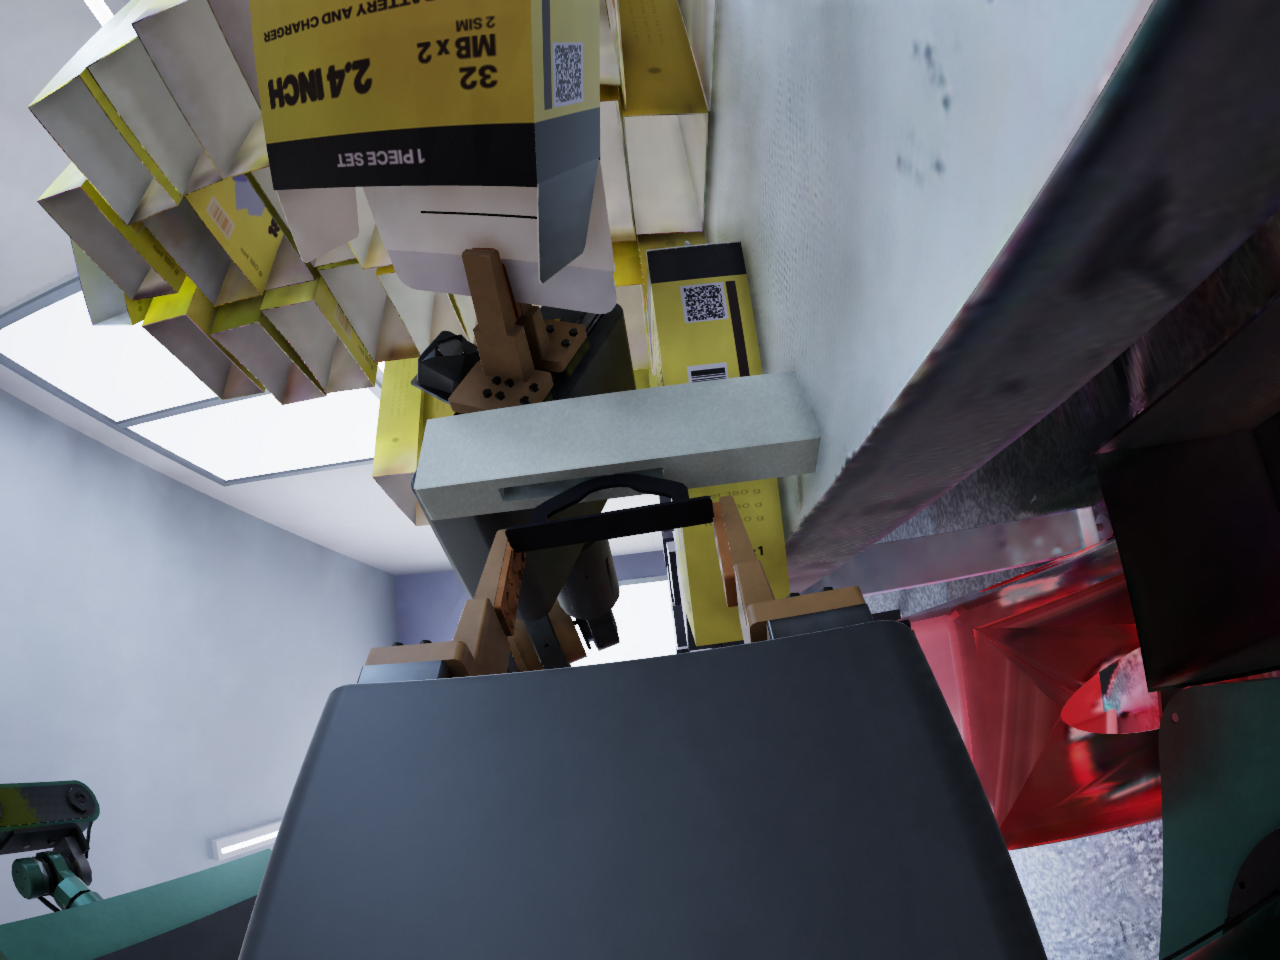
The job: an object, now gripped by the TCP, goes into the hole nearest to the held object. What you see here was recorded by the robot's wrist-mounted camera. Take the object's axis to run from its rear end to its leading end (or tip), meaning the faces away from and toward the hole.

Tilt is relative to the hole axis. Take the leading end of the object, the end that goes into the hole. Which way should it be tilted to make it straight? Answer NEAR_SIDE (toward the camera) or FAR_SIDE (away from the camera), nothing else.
NEAR_SIDE

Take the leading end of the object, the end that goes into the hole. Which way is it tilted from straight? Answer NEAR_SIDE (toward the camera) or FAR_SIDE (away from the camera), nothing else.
FAR_SIDE

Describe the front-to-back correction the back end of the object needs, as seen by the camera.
Leaning away from the camera

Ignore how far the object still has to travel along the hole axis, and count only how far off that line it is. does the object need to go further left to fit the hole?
yes

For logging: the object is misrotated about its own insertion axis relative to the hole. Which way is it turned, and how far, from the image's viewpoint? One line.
counterclockwise 3 degrees

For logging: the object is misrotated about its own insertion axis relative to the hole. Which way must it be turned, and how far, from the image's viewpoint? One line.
clockwise 3 degrees

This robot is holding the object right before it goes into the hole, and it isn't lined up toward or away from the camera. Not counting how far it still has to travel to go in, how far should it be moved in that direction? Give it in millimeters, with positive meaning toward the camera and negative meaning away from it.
-5 mm

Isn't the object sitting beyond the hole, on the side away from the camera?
No

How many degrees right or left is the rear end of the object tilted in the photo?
2° left.

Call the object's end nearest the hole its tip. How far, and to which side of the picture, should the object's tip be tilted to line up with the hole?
2° to the left
